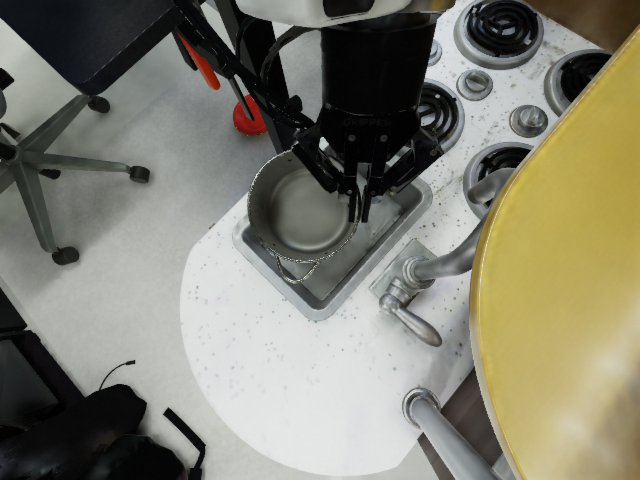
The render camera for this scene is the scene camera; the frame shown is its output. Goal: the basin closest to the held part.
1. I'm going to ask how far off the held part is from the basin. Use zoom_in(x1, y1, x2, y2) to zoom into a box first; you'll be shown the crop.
zoom_in(120, 20, 460, 360)
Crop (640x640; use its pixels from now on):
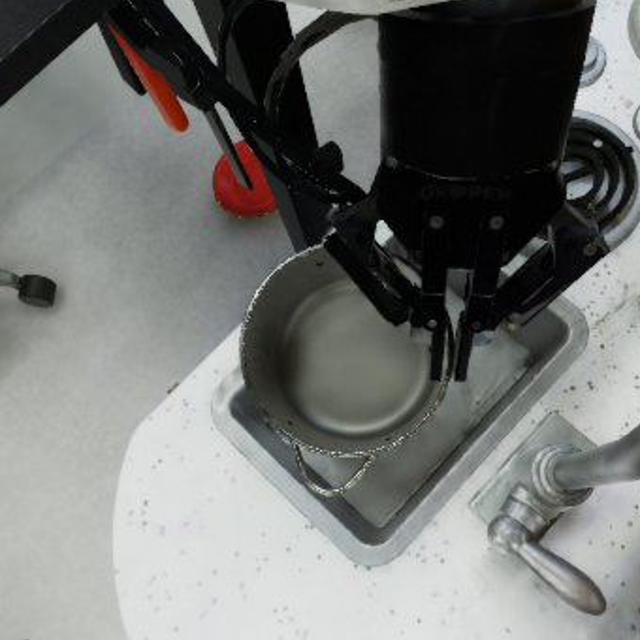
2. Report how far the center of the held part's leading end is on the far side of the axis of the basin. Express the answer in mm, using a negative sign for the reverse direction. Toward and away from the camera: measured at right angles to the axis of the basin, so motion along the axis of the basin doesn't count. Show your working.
Leading end at x=357, y=358, basin at x=398, y=368
Gap along the axis ≈ 24.0 mm
Pushed straight in, it lands at x=360, y=368
Its miss has a component of 7.1 px farther from the camera
Scale that way ≈ 1.26 px/mm
Offset = 7.1 / 1.26 = 5.6 mm
Answer: +5.6
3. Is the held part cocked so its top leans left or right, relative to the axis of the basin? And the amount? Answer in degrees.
3° left
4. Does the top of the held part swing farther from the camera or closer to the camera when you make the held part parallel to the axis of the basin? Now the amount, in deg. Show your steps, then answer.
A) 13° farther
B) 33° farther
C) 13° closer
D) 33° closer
Leading end at x=357, y=358
50 mm back along its center line: x=348, y=351
If it were straight, that would be at x=349, y=332
The difference has a component of 17.4 px closer to the camera
At about 1.52 px/mm, that's 17.4 / 1.52 = 11.4 mm
Its top leans asin(11.4 / 50) = 13° that way, so its leading end points farther from the camera
Answer: A
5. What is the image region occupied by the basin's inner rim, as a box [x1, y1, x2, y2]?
[220, 206, 578, 556]
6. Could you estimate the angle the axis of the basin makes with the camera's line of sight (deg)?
17
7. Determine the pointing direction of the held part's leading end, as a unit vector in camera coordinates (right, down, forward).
[0.08, -0.03, 1.00]
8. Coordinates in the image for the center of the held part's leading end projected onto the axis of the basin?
x=398, y=358
